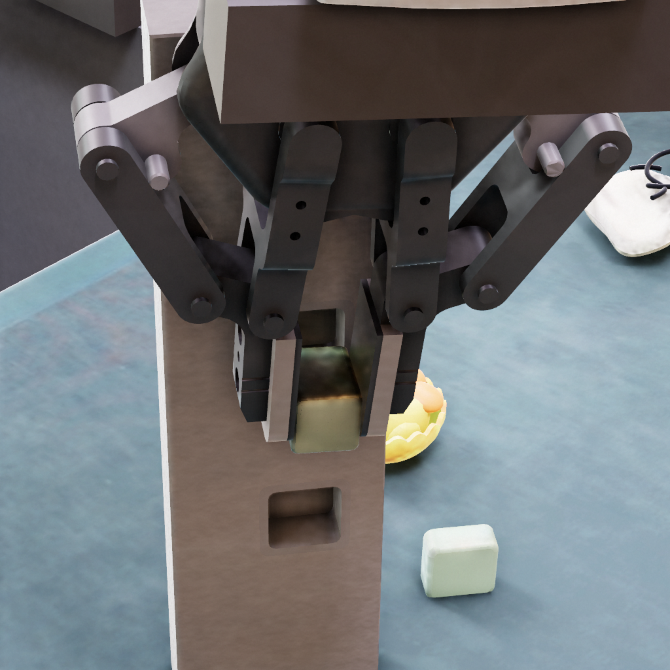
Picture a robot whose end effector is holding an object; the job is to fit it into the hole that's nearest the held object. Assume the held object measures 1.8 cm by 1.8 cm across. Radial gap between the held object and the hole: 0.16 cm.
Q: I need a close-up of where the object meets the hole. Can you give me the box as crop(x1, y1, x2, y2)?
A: crop(210, 270, 430, 490)
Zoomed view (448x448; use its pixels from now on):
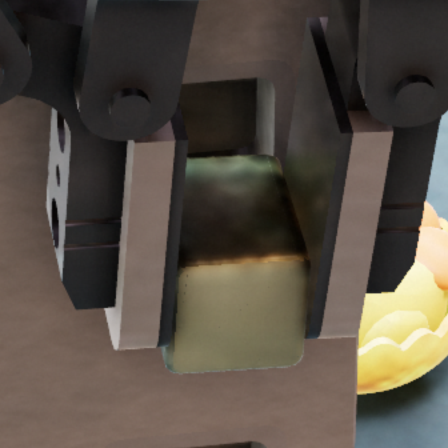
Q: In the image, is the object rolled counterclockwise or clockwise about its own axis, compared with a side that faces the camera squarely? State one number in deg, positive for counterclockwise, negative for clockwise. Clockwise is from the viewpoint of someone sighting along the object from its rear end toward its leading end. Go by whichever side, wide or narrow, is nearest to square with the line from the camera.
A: -16
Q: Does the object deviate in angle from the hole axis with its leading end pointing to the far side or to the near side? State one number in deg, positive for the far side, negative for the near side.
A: -1
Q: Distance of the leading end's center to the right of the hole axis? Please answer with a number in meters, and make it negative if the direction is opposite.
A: -0.0004
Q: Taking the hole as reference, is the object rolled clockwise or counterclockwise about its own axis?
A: clockwise
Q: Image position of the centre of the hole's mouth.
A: [195, 148]
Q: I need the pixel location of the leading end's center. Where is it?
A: [208, 209]
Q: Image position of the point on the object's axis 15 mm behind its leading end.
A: [227, 279]
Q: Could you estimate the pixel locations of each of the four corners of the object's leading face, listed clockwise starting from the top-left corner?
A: [143, 157], [280, 150], [271, 260], [136, 268]
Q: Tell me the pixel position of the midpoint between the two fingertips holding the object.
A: [227, 255]
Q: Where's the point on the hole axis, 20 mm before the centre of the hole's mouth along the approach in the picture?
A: [219, 237]
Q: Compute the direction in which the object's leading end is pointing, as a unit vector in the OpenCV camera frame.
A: [-0.18, -0.58, 0.80]
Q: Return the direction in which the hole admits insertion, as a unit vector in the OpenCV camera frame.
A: [-0.17, -0.57, 0.80]
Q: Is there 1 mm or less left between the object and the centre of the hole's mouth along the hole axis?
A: no
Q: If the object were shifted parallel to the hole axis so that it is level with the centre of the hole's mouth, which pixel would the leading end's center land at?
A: [192, 151]
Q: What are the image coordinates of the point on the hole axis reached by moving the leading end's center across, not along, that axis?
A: [210, 206]
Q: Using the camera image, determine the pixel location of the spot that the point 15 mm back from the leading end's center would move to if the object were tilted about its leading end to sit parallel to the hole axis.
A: [226, 278]
